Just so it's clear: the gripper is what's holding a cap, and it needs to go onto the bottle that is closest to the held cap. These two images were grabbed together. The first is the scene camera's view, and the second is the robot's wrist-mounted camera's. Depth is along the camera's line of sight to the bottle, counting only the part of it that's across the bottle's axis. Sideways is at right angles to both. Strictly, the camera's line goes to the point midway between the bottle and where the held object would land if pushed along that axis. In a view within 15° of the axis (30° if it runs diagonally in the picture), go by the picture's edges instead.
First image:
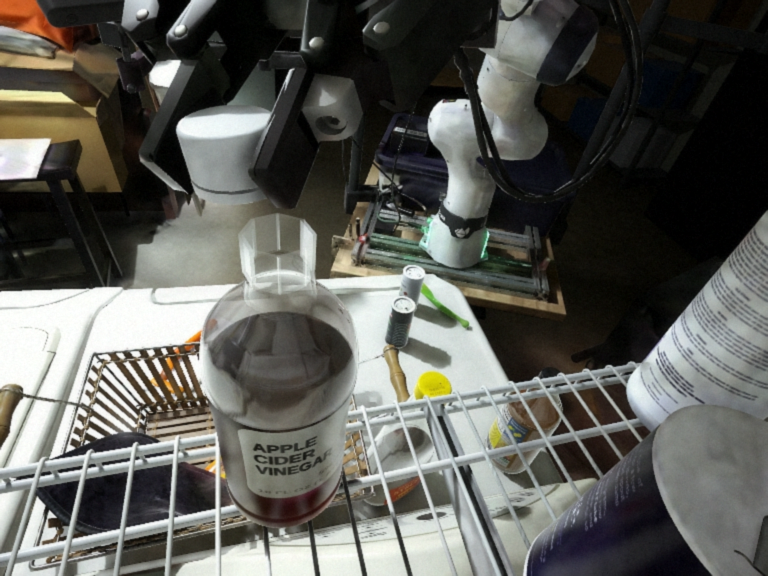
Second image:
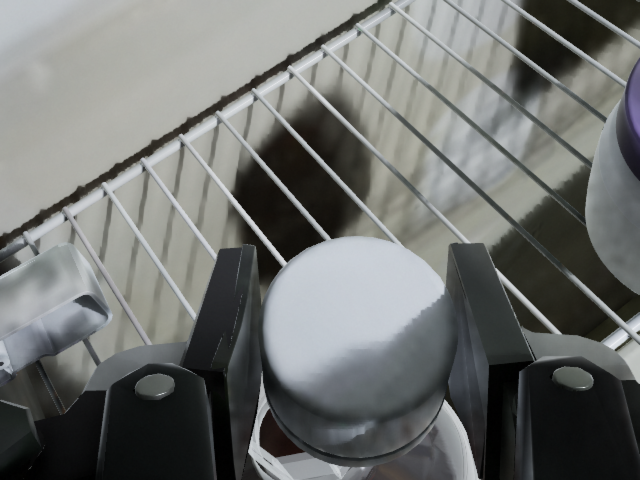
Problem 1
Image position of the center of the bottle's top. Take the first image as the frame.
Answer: [278, 233]

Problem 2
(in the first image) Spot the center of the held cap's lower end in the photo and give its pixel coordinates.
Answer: [242, 181]

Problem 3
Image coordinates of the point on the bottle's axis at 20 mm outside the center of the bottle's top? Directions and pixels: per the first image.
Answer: [276, 182]

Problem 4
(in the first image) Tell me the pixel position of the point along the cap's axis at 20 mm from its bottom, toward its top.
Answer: [229, 121]

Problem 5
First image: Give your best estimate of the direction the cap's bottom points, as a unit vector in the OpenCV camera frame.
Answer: [-0.01, 0.76, 0.65]

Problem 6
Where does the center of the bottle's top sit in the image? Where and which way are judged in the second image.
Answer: [292, 396]

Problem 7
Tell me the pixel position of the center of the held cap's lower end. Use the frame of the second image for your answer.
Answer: [354, 373]

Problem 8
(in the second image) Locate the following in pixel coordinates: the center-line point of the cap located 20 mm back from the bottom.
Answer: [353, 322]

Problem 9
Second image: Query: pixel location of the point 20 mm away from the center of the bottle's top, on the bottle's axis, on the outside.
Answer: [269, 357]

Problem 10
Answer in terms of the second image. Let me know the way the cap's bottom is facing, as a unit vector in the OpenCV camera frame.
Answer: [0.05, 0.53, 0.85]

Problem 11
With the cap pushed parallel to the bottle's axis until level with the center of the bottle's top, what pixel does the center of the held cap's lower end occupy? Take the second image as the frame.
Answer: [365, 403]

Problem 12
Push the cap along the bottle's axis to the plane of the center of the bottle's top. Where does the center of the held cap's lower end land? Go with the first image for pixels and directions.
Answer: [246, 219]

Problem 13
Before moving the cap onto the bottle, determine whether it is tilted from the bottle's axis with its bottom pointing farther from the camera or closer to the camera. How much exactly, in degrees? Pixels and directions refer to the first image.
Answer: closer, 3°

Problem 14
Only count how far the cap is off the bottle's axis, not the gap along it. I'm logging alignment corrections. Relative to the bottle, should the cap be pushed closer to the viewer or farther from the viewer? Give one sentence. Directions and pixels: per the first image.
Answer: It should be pushed closer to the viewer.

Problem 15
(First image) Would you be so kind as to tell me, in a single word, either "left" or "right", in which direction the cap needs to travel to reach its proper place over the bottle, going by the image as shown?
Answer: right

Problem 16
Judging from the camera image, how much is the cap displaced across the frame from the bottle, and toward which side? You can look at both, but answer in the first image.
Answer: 11 mm toward the left

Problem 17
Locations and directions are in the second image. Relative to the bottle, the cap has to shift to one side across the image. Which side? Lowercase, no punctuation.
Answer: left
